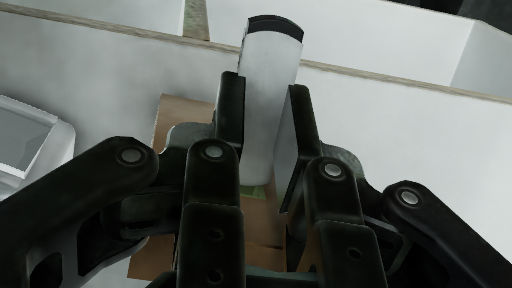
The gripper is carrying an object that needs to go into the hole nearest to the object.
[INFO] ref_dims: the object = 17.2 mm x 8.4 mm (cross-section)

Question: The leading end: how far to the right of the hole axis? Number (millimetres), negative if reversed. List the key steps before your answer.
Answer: Leading end at [243, 183], hole at [230, 185]
Gap along the axis ≈ 0.4 mm
Pushed straight in, it lands at [242, 184]
Its miss has a component of 11.5 px right
Scale that way ≈ 3.01 px/mm
Offset = 11.5 / 3.01 = 3.8 mm
Final answer: 3.8
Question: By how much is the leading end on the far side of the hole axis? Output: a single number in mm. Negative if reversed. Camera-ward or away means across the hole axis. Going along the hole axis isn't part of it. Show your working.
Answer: Leading end at [243, 183], hole at [230, 185]
Gap along the axis ≈ 0.4 mm
Pushed straight in, it lands at [242, 184]
Its miss has a component of 3.2 px to the far side
Scale that way ≈ 1.43 px/mm
Offset = 3.2 / 1.43 = 2.2 mm
Final answer: 2.2
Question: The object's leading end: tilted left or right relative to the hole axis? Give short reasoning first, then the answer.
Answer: Leading end at [243, 183]
50 mm back along its center line: [274, 37]
If it were straight, that would be at [282, 39]
The difference has a component of 9.0 px left
At about 3.36 px/mm, that's 9.0 / 3.36 = 2.7 mm
Its rear end leans asin(2.7 / 50) = 3° that way, so its leading end points right
Final answer: Right
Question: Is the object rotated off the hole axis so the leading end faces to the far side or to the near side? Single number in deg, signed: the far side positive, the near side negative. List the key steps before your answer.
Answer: If it were straight, the object would be seen about 62° from end-on
It's seen about 62° from end-on
Its rear end leans 62 - 62 = 0°
Final answer: 0
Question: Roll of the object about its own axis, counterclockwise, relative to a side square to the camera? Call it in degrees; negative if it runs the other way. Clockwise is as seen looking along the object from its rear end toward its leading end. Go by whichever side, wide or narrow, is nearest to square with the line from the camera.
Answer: 9
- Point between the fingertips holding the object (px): [258, 103]
